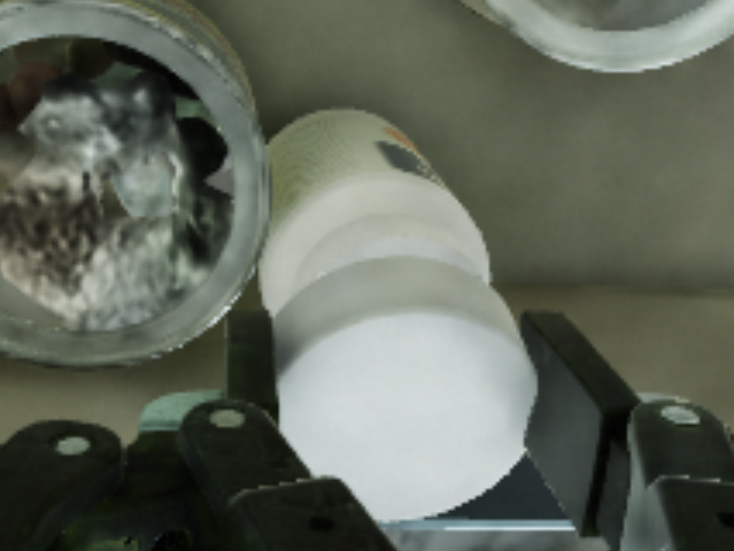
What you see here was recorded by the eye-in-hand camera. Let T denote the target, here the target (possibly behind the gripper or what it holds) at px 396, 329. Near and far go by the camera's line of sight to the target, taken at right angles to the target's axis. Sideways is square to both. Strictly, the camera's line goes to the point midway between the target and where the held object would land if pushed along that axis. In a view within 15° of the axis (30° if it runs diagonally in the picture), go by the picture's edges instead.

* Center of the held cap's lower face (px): [387, 366]
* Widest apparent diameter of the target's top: 202 px
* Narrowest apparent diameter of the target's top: 177 px
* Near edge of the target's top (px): [360, 243]
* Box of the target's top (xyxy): [297, 237, 494, 415]
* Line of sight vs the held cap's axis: 39.6°
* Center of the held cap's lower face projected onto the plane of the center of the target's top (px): [365, 309]
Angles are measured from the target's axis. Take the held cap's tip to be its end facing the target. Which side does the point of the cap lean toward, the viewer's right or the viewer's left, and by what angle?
The viewer's right, 5.9°
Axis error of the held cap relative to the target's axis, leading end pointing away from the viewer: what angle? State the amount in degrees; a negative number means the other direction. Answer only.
-9.6
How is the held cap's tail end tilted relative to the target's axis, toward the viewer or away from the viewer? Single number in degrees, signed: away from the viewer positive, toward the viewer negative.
+9.6
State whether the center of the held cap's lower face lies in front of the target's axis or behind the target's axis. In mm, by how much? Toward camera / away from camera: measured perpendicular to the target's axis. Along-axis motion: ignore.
6.8 mm in front
